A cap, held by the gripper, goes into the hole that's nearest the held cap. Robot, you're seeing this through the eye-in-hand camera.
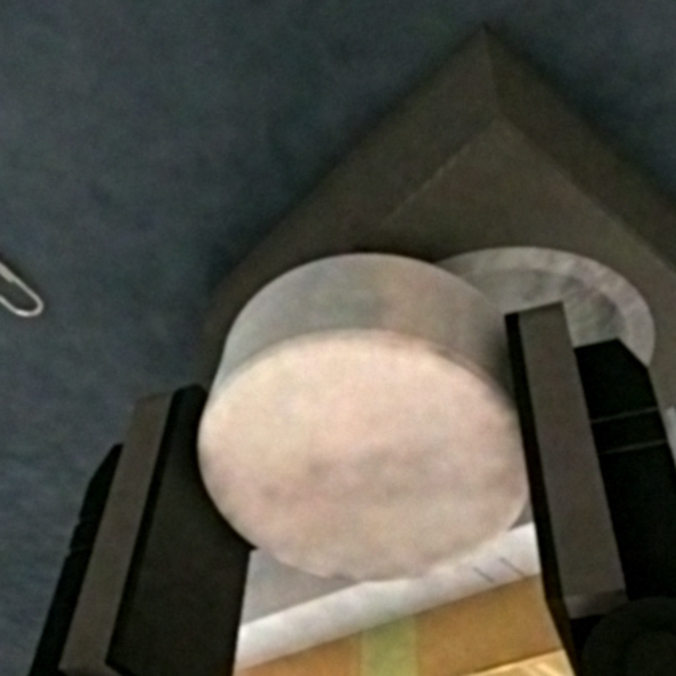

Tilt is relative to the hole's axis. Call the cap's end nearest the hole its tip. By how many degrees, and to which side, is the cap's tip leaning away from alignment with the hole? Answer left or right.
3 degrees, right
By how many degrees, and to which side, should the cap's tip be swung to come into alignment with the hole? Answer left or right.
3 degrees, left
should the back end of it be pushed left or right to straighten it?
right
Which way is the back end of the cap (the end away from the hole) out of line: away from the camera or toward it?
Toward it
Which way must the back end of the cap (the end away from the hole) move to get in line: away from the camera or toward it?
Away from the camera
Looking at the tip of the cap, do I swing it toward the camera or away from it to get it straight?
Toward
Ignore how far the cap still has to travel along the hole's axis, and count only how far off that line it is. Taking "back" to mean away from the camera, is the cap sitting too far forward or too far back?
too far forward
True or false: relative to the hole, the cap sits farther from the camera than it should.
False
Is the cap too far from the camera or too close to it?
Too close to the camera, by 17.1 mm.
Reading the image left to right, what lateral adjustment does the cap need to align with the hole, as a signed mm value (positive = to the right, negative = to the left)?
+18.4 mm
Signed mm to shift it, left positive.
-18.4 mm
